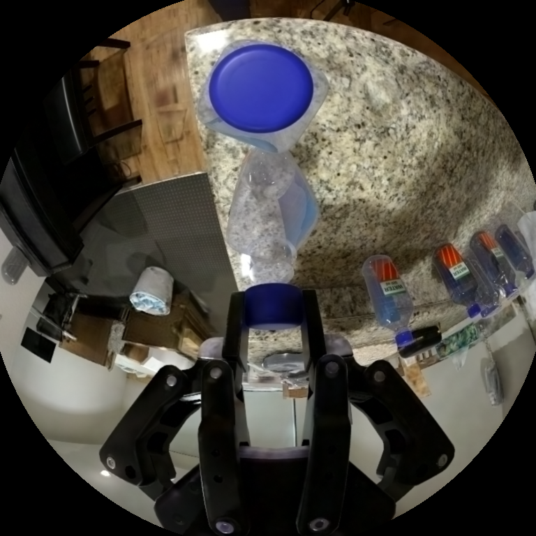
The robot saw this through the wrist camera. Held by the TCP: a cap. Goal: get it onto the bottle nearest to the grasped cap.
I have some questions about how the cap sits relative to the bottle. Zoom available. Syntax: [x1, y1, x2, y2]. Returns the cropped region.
[210, 240, 310, 340]
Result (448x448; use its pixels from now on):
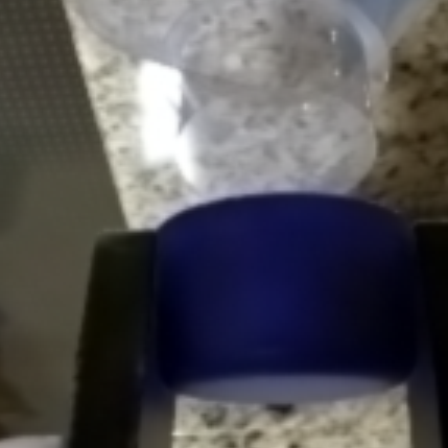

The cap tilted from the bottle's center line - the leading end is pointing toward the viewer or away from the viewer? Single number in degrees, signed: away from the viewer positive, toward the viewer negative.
-15
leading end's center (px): [283, 237]
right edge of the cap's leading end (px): [413, 232]
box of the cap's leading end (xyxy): [153, 189, 412, 273]
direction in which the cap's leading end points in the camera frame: [-0.02, -0.90, 0.43]
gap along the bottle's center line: 0.0127 m
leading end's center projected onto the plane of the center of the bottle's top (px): [279, 154]
